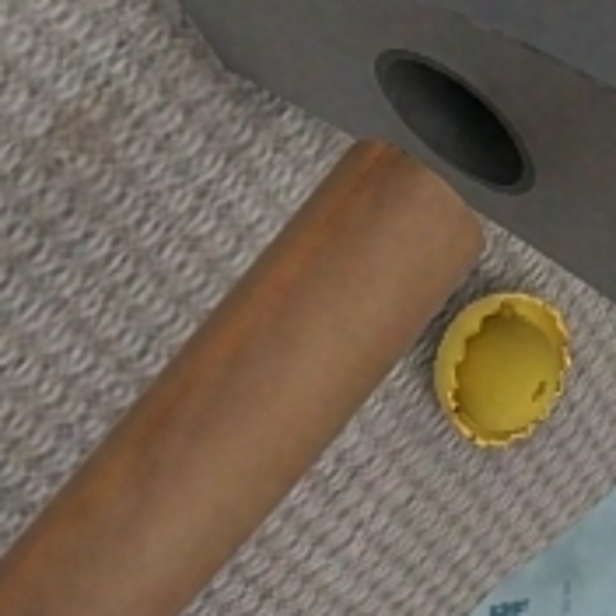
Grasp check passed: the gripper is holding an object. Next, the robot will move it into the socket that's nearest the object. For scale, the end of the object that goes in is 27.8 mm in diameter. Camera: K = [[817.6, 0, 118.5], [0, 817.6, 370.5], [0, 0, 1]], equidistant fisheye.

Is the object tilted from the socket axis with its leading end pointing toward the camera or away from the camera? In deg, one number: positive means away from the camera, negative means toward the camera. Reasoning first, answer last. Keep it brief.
If it were straight, the object would be seen about 73° from end-on
It's seen about 71° from end-on
Its back end leans 73 - 71 = 2° toward the camera, so its leading end points away from the camera
Answer: 2

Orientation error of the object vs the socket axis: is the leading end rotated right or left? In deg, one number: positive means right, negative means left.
-2

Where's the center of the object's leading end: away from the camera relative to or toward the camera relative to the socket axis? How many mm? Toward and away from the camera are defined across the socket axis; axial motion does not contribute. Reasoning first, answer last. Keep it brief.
Leading end at (418, 197), socket at (453, 124)
Gap along the axis ≈ 13.5 mm
Pushed straight in, it lands at (466, 140)
Its miss has a component of 3.4 px away from the camera
Scale that way ≈ 2.26 px/mm
Offset = 3.4 / 2.26 = 1.5 mm
Answer: Away, 1.5 mm
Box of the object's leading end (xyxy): [351, 137, 487, 254]
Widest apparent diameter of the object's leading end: 170 px
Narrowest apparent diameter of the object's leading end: 56 px
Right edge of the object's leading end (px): (482, 253)
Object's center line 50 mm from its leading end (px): (222, 434)
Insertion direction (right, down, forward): [0.66, -0.74, -0.10]
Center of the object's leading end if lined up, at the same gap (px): (404, 181)
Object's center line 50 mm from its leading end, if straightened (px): (215, 427)
